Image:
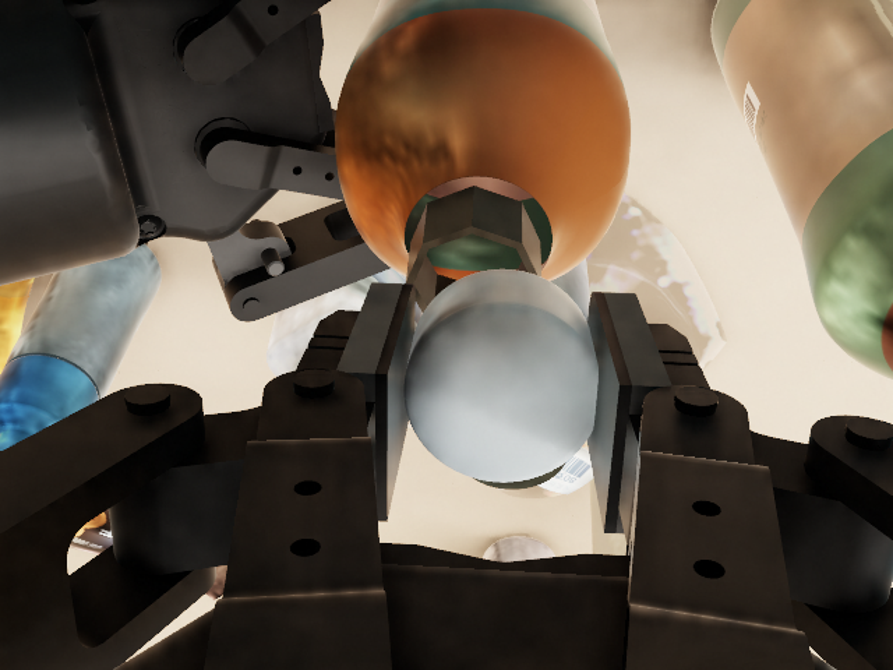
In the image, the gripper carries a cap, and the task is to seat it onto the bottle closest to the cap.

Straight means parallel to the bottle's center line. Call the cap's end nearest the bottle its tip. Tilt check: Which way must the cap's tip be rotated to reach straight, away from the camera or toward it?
The tip must be rotated 17° toward the camera.
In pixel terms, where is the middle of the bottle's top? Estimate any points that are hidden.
(473, 283)
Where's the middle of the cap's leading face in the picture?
(502, 352)
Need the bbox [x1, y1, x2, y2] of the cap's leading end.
[412, 266, 593, 432]
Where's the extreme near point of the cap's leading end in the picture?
(505, 266)
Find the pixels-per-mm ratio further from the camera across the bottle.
4.5
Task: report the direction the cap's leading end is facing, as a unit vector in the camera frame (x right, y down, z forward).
[0.05, -0.38, 0.92]
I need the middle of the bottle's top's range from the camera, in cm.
17.5 cm
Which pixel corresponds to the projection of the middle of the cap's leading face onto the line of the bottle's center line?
(470, 351)
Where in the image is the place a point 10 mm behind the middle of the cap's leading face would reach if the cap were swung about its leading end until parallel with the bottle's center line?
(502, 394)
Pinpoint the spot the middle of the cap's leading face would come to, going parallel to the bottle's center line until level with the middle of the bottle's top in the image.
(502, 285)
